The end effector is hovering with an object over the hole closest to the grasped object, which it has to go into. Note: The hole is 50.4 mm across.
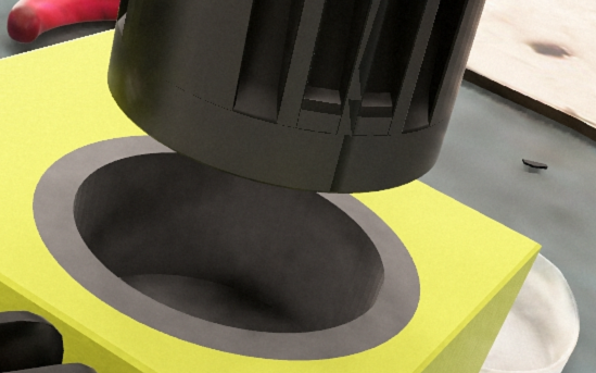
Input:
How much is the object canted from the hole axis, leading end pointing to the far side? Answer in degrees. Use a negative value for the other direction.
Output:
0
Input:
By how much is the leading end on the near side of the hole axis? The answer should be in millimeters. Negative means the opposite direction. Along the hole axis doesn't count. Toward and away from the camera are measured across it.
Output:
0
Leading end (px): [276, 106]
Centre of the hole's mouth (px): [233, 233]
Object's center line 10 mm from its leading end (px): [291, 41]
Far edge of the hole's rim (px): [253, 165]
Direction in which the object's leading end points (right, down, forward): [-0.22, 0.78, 0.59]
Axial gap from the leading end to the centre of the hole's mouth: 22 mm
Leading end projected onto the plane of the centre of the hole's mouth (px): [238, 235]
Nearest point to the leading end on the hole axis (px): [270, 105]
